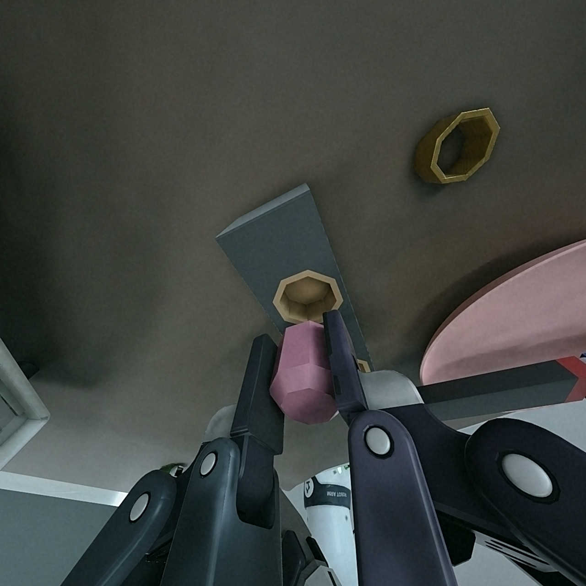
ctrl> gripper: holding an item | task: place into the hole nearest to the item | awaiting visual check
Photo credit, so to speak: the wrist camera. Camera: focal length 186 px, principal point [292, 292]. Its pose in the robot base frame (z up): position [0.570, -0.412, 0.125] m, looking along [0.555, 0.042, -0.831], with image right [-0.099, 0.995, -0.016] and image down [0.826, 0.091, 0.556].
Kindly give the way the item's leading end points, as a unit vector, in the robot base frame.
[0.13, 0.08, -0.99]
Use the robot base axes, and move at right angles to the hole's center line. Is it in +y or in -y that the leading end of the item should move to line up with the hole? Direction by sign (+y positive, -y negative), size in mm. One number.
-1.1
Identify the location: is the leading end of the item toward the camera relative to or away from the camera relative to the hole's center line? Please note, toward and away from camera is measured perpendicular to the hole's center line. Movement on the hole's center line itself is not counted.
away
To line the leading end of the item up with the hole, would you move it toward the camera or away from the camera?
toward
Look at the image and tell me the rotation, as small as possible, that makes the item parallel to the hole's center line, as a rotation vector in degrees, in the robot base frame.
[-5, 8, 0]
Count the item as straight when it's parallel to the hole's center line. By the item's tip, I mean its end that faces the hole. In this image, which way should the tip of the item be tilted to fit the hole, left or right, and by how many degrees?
Left, 3 degrees
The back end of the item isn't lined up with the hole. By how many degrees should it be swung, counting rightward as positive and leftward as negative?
+3°
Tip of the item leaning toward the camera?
No
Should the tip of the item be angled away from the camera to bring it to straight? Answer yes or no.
no
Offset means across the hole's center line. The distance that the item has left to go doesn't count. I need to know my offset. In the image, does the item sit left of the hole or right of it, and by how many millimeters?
Left of it, 0.9 mm
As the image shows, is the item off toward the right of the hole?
No
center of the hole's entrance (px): [307, 301]
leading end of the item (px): [309, 346]
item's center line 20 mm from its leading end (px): [309, 382]
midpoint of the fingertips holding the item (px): [302, 337]
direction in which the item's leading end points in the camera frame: [0.08, -0.43, 0.90]
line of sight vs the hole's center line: 37°
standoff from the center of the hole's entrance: 22.5 mm
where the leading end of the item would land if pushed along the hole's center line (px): [307, 315]
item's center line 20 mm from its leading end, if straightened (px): [312, 386]
